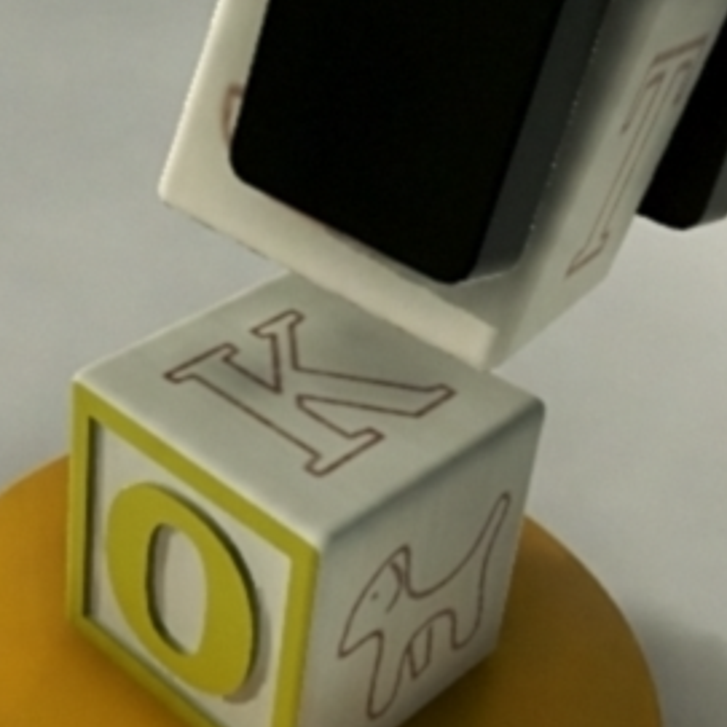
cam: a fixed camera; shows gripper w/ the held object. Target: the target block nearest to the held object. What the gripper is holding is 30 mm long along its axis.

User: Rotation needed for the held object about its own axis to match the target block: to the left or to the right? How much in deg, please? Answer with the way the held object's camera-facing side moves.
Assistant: left, 13.3 degrees
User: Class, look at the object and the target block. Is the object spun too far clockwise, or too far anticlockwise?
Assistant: anticlockwise
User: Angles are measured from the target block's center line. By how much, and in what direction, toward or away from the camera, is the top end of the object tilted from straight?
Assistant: 8.5° away from the camera
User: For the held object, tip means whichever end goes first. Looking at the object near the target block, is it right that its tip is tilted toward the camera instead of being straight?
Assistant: Yes
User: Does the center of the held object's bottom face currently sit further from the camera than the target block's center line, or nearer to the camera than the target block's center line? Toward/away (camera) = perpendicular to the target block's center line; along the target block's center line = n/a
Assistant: further
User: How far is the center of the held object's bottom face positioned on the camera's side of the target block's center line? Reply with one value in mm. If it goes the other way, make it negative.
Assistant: -2
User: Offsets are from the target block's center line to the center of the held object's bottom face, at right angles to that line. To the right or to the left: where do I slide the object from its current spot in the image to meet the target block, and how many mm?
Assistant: To the left, 5 mm
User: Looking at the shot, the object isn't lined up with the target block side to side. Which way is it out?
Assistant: Right
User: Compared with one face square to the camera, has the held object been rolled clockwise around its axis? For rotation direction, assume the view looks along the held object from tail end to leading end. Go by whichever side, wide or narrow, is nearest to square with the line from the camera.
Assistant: yes
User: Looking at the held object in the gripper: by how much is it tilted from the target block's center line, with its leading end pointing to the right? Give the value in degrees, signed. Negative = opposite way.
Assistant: -12.6
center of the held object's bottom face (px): (387,246)
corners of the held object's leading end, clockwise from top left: (148,202), (310,144), (605,286), (490,383)
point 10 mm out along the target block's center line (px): (320,287)
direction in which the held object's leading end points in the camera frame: [-0.27, 0.88, 0.39]
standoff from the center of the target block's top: 14 mm
